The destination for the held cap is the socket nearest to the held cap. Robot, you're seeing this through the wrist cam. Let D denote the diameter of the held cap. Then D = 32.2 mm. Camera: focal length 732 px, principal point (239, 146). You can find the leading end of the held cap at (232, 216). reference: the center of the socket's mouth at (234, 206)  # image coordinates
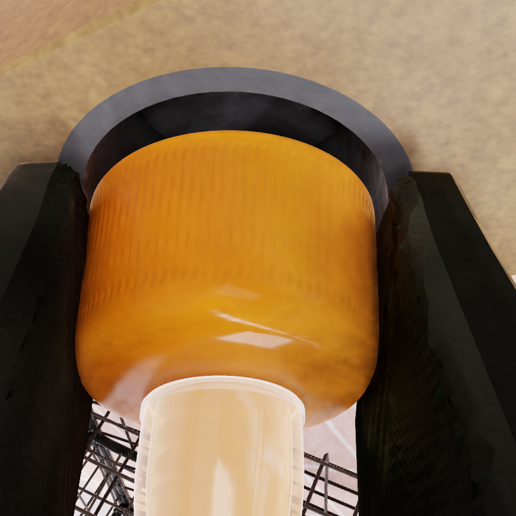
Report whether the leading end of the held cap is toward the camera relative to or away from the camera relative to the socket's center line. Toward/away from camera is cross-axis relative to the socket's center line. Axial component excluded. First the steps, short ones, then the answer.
Leading end at (232, 216), socket at (234, 206)
Gap along the axis ≈ 4.4 mm
Pushed straight in, it lands at (234, 188)
Its miss has a component of 18.2 px toward the camera
Scale that way ≈ 5.42 px/mm
Offset = 18.2 / 5.42 = 3.4 mm
Final answer: Toward

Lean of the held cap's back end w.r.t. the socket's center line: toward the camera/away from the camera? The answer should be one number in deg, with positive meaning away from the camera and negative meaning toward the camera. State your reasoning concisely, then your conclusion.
If it were straight, the held cap would be seen about 51° from end-on
It's seen about 54° from end-on
Its back end leans 54 - 51 = 3° away from the camera, so its leading end points toward the camera
Final answer: 3

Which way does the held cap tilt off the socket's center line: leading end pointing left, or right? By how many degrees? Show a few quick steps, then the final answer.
Leading end at (232, 216)
30 mm back along its center line: (216, 492)
If it were straight, that would be at (215, 485)
The difference has a component of 1.3 px right
At about 11.43 px/mm, that's 1.3 / 11.43 = 0.1 mm
Its back end leans asin(0.1 / 30) = 0° that way
Final answer: 0 deg

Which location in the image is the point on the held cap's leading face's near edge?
(238, 121)

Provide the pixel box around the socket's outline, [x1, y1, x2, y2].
[83, 91, 386, 292]

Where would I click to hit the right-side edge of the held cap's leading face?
(371, 225)

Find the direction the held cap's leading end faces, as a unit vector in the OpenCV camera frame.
[0.04, -0.75, 0.66]
